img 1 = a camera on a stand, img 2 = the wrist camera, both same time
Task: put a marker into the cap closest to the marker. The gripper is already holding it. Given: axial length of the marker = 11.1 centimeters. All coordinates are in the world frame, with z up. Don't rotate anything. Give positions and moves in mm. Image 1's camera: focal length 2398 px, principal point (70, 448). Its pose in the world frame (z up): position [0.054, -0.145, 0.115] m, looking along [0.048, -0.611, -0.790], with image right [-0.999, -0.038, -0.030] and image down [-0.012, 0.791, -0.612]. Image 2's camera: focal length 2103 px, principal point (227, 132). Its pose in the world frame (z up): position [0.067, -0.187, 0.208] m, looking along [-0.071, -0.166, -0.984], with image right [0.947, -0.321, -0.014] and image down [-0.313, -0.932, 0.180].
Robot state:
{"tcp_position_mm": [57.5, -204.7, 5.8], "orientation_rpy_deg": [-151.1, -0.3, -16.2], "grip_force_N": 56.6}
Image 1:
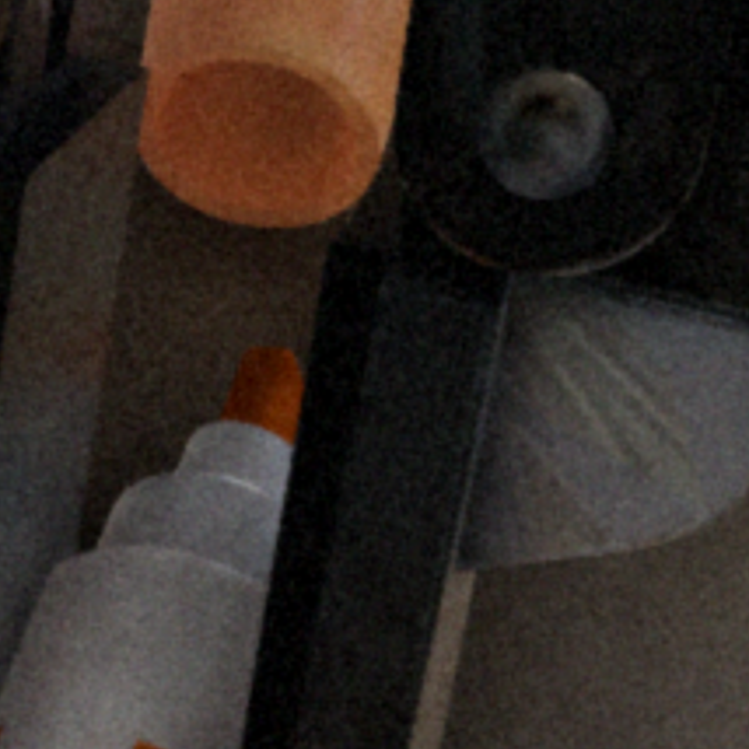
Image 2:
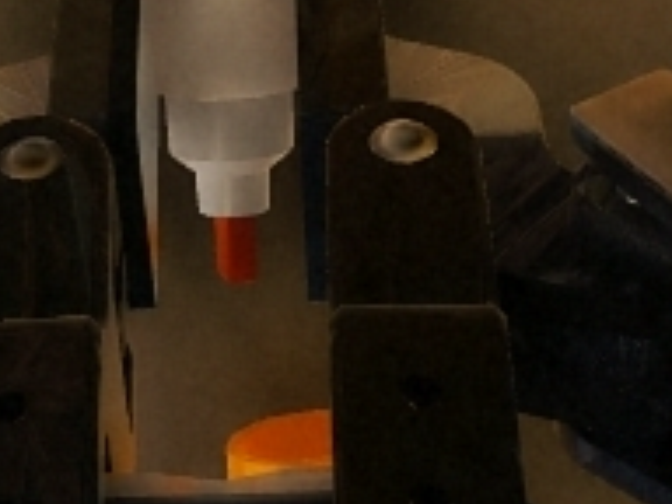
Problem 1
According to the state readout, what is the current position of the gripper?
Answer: [57.5, -204.7, 5.8]

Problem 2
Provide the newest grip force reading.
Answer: 56.6 N

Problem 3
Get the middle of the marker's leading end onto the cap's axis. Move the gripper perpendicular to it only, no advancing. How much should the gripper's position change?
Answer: [4.5, -0.9, 1.9]

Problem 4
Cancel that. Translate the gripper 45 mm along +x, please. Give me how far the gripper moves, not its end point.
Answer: [45.0, 0.0, 0.0]
